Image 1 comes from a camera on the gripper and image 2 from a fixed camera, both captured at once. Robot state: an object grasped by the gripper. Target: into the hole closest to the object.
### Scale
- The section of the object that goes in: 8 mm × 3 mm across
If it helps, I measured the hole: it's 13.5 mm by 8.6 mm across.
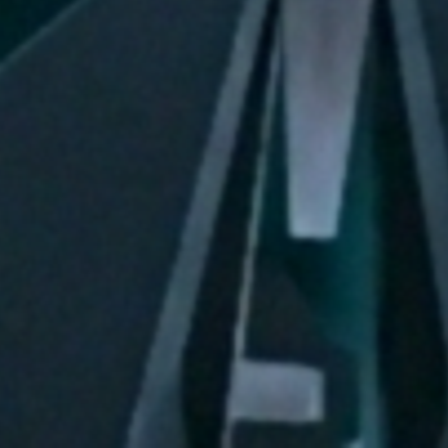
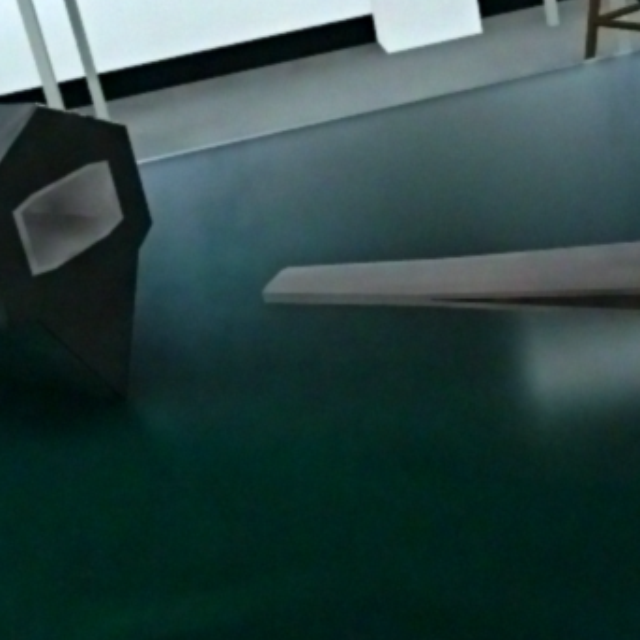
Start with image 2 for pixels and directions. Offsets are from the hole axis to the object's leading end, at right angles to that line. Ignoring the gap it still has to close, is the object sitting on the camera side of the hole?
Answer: Yes
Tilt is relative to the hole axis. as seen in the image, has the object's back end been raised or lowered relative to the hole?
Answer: it's been raised.
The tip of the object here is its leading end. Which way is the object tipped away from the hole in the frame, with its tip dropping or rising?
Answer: dropping
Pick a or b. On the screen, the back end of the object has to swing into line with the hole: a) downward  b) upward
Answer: a
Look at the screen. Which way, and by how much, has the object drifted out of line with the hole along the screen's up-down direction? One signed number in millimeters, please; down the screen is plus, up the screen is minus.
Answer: +5.6 mm
